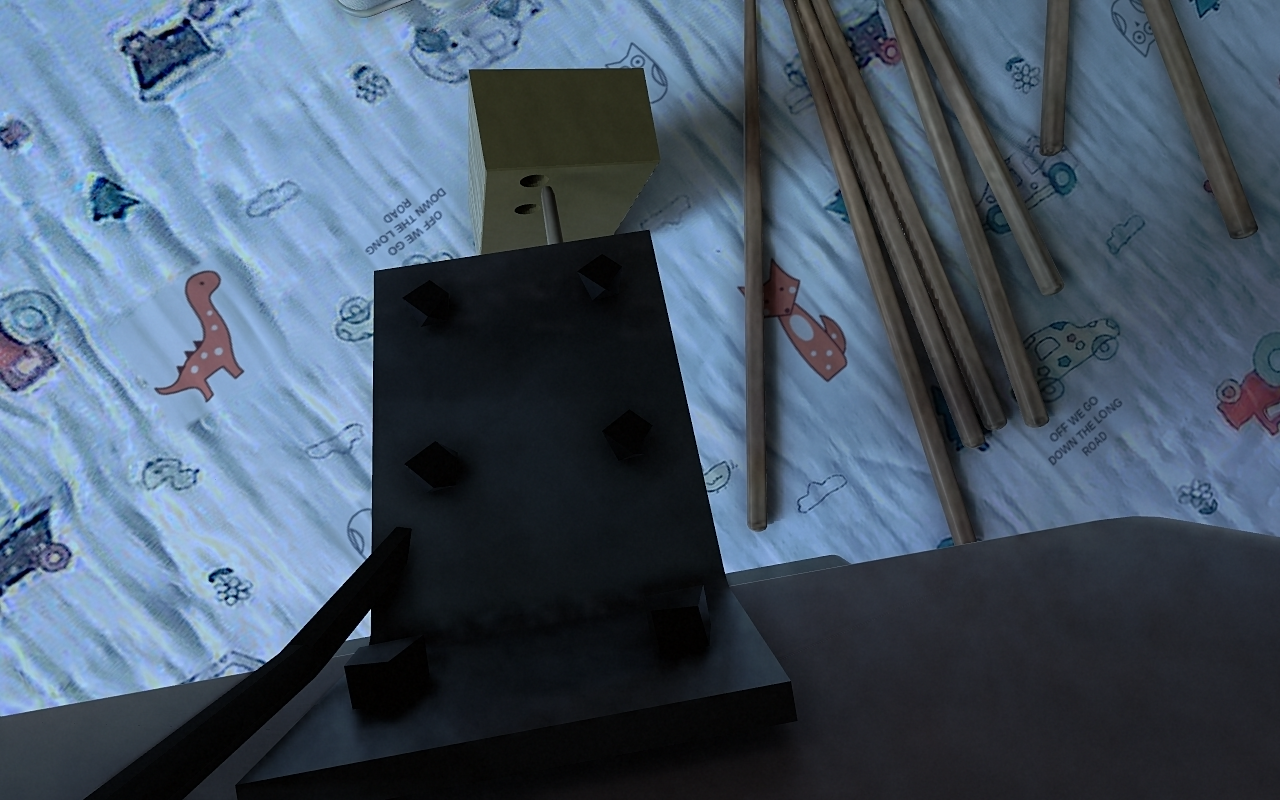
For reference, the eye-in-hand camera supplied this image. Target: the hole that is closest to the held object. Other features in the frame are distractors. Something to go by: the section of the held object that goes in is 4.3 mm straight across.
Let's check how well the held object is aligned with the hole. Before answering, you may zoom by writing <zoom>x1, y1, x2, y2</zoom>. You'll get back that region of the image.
<zoom>480, 160, 580, 260</zoom>
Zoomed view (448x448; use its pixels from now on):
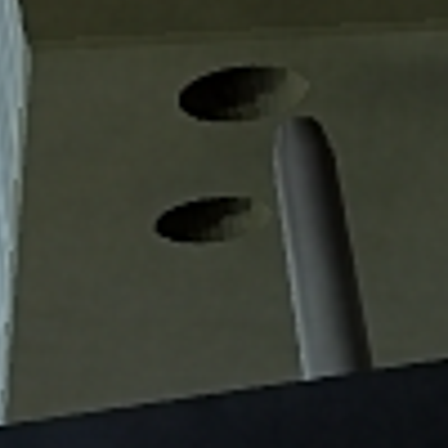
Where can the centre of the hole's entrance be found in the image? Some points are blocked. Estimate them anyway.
[242, 94]
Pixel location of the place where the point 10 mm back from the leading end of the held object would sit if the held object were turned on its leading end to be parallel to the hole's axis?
[328, 293]
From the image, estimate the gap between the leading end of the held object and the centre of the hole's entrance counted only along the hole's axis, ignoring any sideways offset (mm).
3.3 mm
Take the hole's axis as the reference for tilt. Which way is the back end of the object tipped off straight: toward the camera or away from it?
The back end is tipped toward the camera.
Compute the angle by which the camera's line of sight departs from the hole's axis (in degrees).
66°
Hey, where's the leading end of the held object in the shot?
[299, 129]
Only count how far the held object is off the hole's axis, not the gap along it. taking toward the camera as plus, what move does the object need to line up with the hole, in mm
-1.7 mm
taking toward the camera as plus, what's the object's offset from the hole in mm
+1.7 mm
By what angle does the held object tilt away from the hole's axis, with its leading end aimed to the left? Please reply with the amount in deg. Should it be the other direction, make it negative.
-1
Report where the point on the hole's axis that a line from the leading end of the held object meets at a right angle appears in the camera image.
[252, 147]
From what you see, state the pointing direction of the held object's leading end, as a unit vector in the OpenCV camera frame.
[-0.17, -0.97, 0.18]
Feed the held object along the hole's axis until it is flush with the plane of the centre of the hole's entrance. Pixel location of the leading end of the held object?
[289, 75]
